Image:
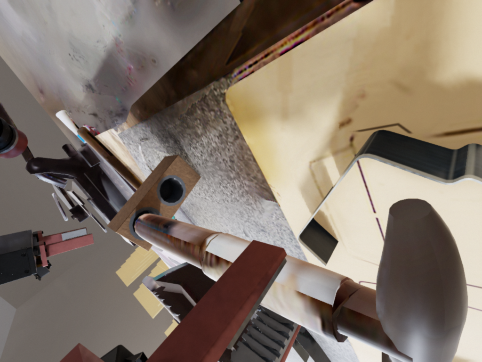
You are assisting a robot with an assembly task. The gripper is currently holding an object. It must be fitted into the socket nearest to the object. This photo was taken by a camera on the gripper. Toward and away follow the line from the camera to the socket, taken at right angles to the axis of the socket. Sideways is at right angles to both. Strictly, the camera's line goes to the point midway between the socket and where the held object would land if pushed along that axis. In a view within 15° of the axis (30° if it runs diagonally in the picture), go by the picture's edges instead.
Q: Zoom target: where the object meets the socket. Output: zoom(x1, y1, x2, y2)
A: zoom(120, 160, 220, 260)
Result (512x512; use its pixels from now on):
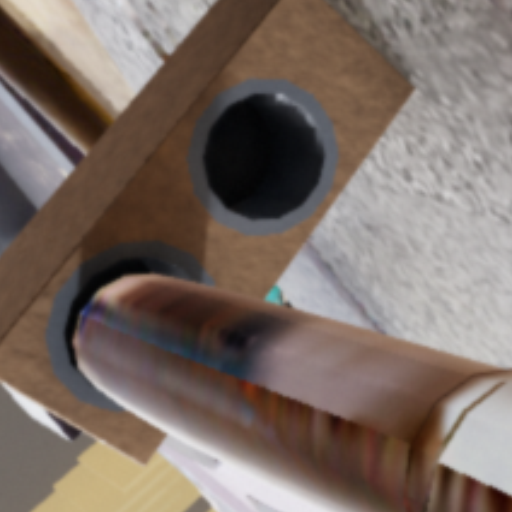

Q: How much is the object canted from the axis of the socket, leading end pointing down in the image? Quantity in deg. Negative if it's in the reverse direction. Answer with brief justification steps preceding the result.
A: Leading end at (136, 333)
50 mm back along its center line: (238, 376)
If it were straight, that would be at (239, 379)
The difference has a component of 2.3 px up in the image
At about 5.92 px/mm, that's 2.3 / 5.92 = 0.4 mm
Its back end leans asin(0.4 / 50) = 0° that way
=> 0
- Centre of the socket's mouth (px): (137, 325)
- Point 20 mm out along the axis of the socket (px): (174, 341)
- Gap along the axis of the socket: 0.8 mm
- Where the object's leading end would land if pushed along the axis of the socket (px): (135, 333)
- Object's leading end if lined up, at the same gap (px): (139, 326)
